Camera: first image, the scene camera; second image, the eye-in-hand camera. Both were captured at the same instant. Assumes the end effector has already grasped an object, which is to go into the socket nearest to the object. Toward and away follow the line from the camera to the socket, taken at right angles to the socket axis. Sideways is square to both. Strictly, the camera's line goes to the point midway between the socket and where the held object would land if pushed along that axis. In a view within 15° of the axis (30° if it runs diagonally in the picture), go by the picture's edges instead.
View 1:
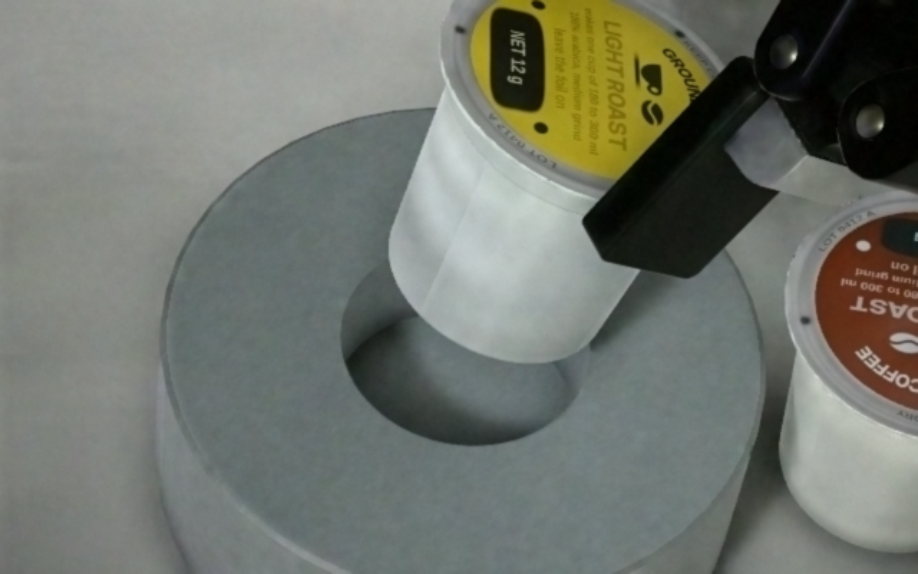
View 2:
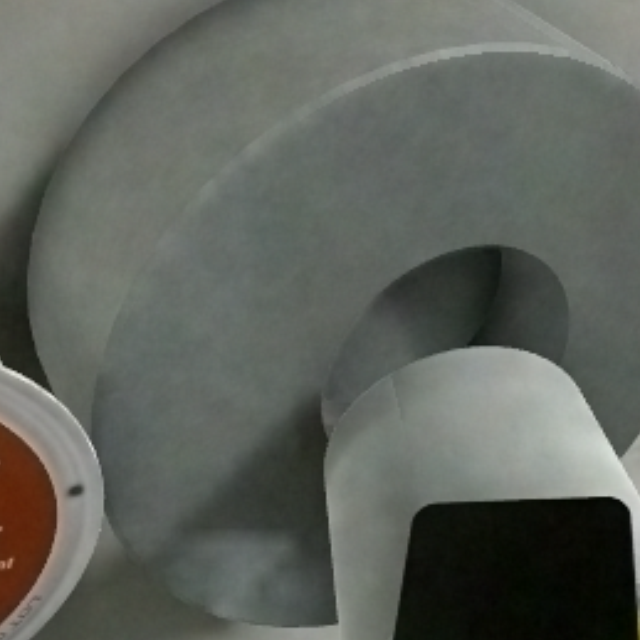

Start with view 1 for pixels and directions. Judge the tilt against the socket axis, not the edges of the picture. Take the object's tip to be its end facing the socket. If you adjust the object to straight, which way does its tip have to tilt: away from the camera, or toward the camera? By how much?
Away from the camera, 10 degrees
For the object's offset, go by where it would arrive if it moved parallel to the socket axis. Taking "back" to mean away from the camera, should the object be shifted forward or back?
forward
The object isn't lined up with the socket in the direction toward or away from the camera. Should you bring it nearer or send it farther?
Nearer
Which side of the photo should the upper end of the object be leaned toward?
The left.
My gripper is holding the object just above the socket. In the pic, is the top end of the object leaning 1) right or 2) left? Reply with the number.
1
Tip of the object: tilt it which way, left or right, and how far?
13° to the right
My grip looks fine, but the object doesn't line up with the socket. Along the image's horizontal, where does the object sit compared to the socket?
To the right of it.
